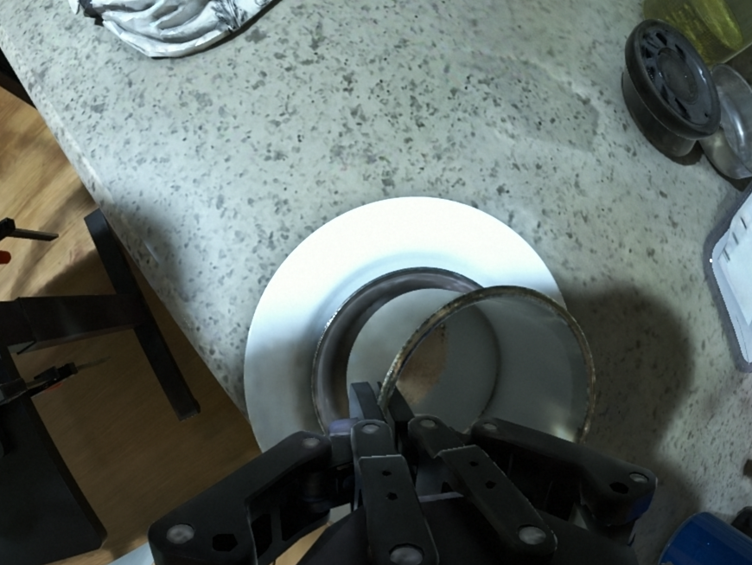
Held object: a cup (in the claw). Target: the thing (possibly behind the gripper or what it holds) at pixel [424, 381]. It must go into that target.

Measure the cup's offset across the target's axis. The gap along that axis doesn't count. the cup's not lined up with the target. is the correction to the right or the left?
to the right
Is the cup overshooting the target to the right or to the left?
left
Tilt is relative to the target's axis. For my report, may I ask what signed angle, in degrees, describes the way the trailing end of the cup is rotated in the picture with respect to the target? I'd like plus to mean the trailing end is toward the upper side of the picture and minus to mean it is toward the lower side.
-3°
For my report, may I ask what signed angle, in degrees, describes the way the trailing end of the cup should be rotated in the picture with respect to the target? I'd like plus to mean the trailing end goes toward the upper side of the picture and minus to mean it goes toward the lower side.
+3°
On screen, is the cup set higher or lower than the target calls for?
higher
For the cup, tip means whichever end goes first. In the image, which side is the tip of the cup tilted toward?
Left
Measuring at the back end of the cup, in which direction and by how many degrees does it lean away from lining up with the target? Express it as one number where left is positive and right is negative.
-7°
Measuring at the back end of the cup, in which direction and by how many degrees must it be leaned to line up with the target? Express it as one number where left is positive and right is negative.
+7°
